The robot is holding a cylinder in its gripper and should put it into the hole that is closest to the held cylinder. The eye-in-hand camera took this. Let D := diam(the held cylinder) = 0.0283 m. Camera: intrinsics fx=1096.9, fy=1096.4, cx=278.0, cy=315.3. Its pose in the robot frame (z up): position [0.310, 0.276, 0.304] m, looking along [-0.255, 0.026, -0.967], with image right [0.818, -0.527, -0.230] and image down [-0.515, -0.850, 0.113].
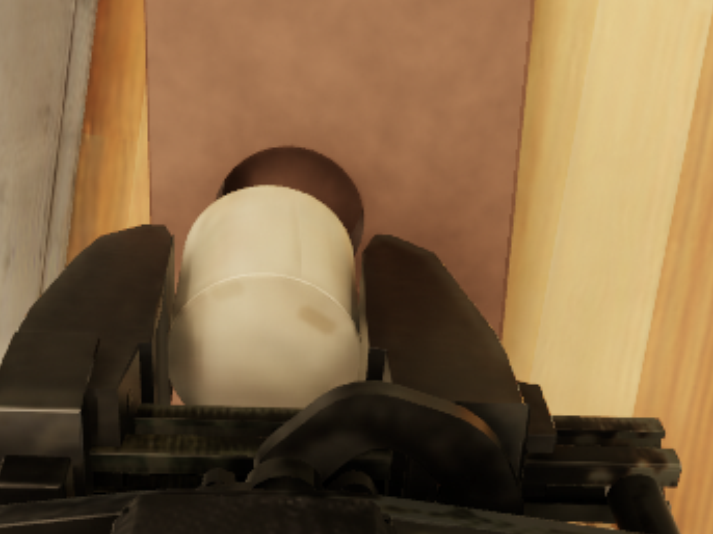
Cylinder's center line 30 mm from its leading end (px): [263, 360]
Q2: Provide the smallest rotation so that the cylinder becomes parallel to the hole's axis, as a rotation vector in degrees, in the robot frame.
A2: [-9, 3, 1]
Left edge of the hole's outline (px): [213, 206]
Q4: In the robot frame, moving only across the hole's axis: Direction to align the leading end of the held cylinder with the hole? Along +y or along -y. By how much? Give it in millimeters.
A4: -y, 2 mm
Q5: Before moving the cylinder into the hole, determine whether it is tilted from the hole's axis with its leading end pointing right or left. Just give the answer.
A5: Left
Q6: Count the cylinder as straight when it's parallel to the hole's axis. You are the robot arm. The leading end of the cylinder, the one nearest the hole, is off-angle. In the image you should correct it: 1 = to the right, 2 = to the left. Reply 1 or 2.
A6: 1
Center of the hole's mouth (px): [288, 221]
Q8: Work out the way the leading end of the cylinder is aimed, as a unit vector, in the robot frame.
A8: [0.06, 0.45, -0.89]
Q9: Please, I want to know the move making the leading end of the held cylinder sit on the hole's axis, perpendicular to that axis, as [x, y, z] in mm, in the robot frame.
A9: [0.3, -2.4, -0.8]
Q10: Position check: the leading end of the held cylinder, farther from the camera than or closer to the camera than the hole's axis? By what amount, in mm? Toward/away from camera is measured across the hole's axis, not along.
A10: Closer, 2 mm
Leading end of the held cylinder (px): [268, 262]
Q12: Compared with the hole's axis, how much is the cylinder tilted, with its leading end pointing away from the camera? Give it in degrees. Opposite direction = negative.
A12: -9
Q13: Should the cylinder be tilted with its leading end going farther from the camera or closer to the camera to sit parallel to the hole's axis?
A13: Farther
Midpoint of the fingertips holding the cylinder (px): [266, 285]
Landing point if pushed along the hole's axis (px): [279, 211]
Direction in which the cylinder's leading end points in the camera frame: [0.01, -0.51, 0.86]
